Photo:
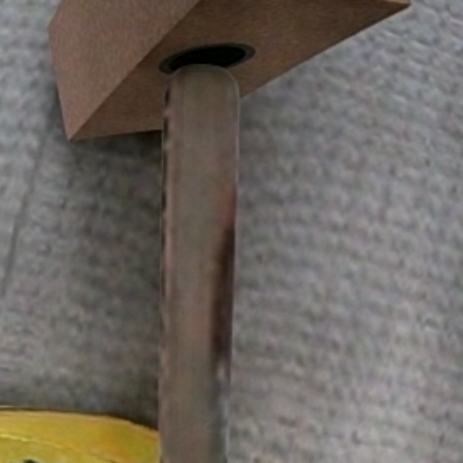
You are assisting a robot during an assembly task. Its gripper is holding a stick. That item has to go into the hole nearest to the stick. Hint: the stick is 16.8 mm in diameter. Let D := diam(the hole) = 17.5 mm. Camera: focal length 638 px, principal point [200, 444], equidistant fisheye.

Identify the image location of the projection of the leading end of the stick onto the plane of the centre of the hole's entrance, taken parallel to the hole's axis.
[200, 62]
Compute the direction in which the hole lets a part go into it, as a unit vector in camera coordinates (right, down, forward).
[-0.18, -0.94, -0.28]
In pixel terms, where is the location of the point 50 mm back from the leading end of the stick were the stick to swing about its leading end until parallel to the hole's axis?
[243, 284]
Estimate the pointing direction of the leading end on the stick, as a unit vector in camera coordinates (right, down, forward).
[0.02, -0.96, -0.27]
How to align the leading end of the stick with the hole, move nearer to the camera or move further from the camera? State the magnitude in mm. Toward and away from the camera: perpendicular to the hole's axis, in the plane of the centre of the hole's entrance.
nearer, 1 mm
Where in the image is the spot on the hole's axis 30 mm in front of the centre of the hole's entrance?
[231, 185]
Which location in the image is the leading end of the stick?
[202, 71]
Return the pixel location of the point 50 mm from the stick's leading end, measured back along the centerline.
[197, 287]
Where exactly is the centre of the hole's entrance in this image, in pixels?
[207, 59]
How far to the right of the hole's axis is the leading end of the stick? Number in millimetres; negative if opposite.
-2
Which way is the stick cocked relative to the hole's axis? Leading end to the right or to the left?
right
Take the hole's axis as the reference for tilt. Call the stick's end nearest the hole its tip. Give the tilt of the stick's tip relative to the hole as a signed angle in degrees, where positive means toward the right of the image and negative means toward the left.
+12°
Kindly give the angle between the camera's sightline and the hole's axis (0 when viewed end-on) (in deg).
73°
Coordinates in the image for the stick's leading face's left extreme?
[171, 71]
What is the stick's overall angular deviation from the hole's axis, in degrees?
12°
